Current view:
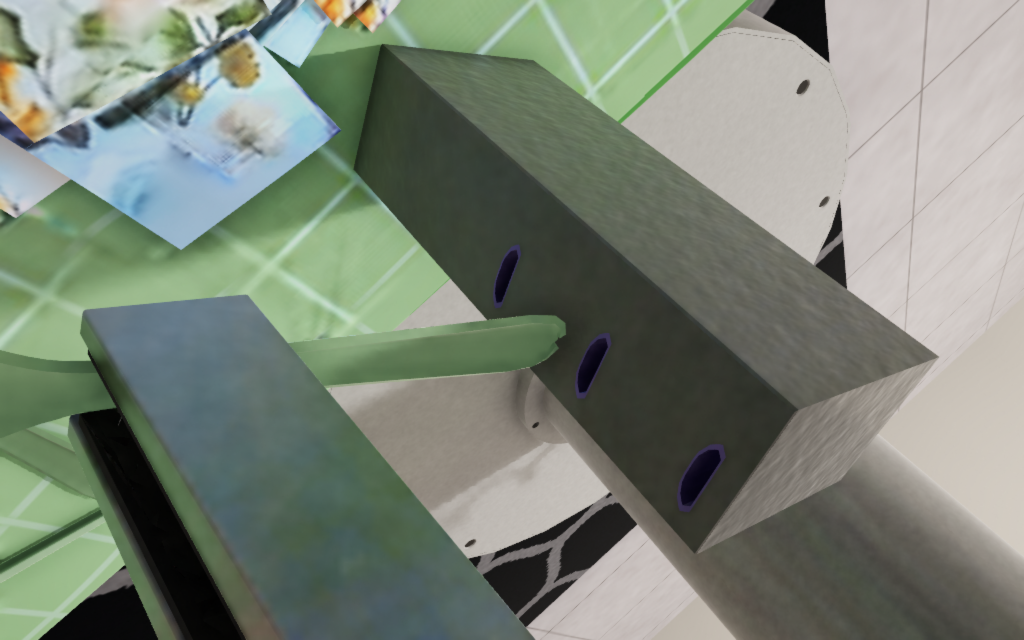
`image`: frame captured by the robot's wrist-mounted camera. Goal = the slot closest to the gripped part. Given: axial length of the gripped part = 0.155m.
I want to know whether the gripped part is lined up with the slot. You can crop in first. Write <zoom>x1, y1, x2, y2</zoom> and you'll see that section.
<zoom>310, 140, 670, 500</zoom>
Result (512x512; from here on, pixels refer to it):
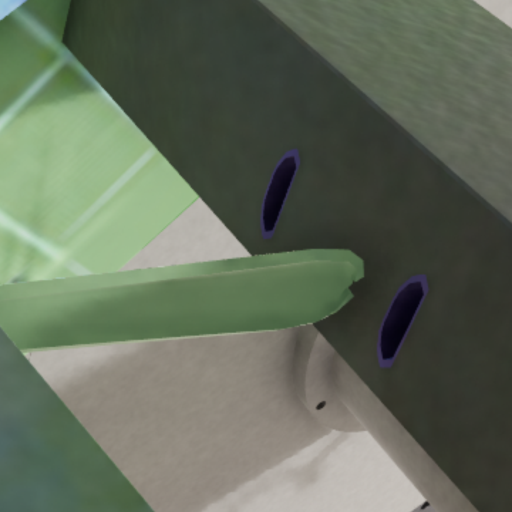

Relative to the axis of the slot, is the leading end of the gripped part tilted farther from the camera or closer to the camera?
Farther

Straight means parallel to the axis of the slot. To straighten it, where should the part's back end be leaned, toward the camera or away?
It should be leaned away from the camera.

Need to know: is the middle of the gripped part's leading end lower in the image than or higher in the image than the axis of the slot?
Higher

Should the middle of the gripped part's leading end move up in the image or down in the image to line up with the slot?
Down

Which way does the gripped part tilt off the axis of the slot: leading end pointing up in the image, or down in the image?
Down

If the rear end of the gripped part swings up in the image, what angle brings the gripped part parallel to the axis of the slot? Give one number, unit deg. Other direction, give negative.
-4

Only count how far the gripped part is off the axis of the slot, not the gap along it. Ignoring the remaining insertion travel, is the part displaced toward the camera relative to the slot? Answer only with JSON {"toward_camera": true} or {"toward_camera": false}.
{"toward_camera": true}

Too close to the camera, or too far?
Too close.
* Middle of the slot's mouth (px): (398, 318)
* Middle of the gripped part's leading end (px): (354, 281)
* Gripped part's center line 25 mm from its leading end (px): (226, 295)
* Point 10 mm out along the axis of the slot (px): (352, 329)
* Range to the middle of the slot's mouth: 17.5 cm
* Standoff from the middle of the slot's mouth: 9.0 mm
